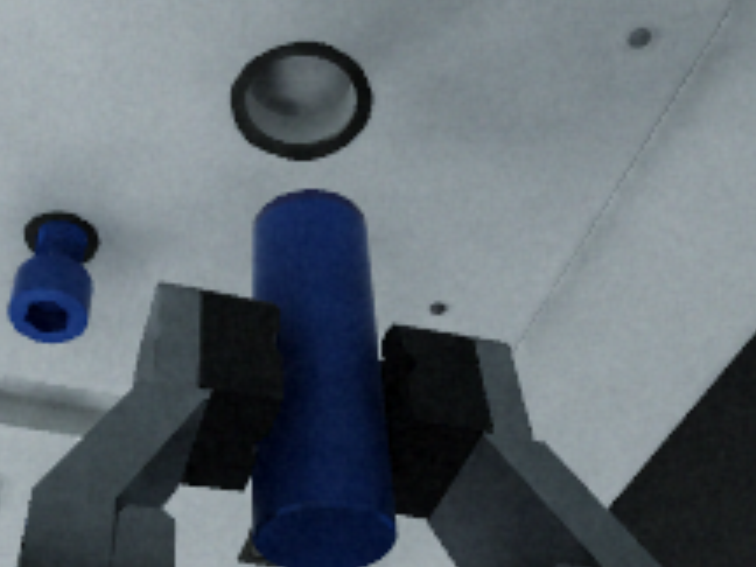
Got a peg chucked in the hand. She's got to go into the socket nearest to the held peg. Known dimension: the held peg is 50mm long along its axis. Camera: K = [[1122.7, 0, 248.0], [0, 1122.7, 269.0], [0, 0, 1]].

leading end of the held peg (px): (309, 228)
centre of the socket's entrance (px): (301, 102)
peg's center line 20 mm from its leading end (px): (314, 337)
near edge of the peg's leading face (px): (307, 186)
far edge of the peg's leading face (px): (311, 267)
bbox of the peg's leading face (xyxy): [252, 186, 366, 267]
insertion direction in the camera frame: [0.01, -0.70, 0.72]
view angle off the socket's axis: 36°
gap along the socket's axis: 23 mm
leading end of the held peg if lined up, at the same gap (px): (305, 202)
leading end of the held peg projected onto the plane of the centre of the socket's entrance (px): (304, 128)

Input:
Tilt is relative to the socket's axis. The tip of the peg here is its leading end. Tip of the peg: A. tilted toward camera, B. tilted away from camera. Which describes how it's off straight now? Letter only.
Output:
A

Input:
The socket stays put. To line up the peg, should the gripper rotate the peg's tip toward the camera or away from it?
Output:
Rotate the tip 3° away from the camera.

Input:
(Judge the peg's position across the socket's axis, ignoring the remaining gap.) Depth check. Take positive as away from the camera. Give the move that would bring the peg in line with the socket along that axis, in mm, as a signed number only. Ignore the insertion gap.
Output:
-5

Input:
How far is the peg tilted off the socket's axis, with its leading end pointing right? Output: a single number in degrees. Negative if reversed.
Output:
0
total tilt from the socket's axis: 3°
